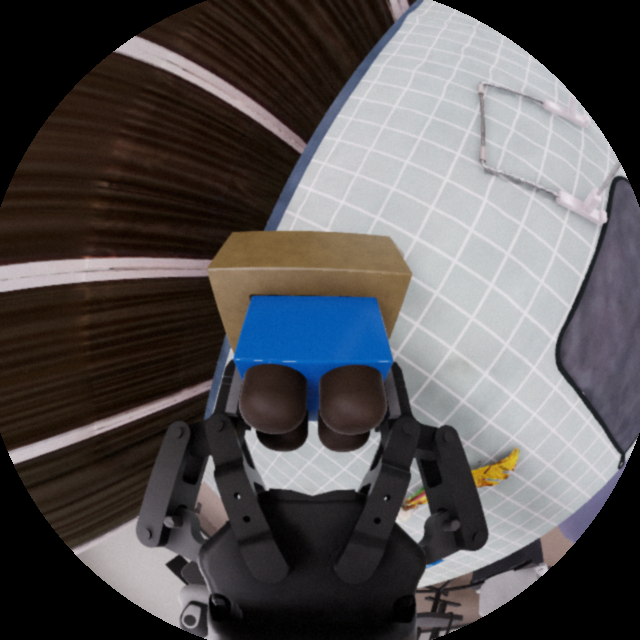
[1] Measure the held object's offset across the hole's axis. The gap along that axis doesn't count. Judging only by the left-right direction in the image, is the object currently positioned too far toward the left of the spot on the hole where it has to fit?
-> No

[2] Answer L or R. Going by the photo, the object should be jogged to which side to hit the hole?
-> L

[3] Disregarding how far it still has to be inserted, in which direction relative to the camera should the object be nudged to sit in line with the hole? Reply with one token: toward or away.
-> away

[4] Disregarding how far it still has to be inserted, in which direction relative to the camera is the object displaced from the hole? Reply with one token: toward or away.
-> toward
